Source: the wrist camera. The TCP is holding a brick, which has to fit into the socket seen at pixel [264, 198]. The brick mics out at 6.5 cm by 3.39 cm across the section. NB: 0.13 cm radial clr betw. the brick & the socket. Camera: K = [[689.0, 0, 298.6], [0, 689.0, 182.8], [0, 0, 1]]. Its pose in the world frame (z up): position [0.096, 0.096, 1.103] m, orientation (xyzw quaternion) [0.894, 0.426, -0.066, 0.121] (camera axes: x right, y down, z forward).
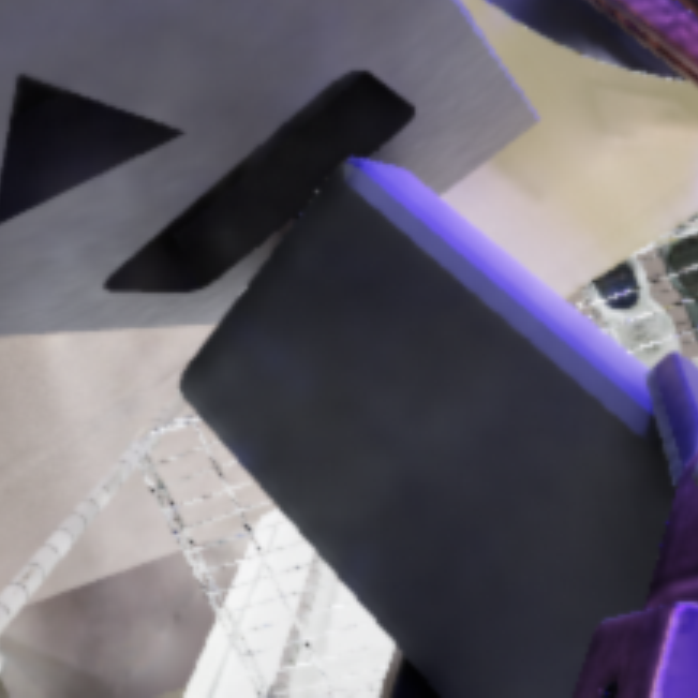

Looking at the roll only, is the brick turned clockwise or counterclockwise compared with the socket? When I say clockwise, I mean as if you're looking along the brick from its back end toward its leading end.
counterclockwise

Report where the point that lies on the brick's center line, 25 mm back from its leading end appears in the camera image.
[365, 345]

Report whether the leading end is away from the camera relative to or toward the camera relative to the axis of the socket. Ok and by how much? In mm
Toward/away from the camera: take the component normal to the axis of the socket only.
19.3 mm away

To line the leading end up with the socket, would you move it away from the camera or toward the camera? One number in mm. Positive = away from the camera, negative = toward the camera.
-19.3

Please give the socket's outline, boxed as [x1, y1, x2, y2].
[91, 61, 422, 293]

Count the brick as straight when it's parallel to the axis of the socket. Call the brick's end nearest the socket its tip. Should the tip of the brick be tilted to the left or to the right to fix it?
The tip should be tilted to the right.

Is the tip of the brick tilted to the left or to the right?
The tip is tilted to the left.

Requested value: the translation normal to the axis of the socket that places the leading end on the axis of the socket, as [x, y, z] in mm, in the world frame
[-6.5, 10.6, 15.2]

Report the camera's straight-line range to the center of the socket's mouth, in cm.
14.0 cm

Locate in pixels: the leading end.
[283, 266]

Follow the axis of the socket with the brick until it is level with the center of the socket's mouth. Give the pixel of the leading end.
[266, 236]

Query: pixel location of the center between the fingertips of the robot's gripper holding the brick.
[578, 515]

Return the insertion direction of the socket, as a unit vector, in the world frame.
[-0.92, 0.00, -0.39]

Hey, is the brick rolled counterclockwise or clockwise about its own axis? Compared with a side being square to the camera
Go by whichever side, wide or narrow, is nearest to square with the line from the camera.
counterclockwise

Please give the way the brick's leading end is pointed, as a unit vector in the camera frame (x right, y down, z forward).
[-0.69, -0.62, 0.37]

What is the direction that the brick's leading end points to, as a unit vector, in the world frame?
[-0.92, -0.24, -0.30]

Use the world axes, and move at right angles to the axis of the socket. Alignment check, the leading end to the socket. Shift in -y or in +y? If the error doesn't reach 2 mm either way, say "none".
+y

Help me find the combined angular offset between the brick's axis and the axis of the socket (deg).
15
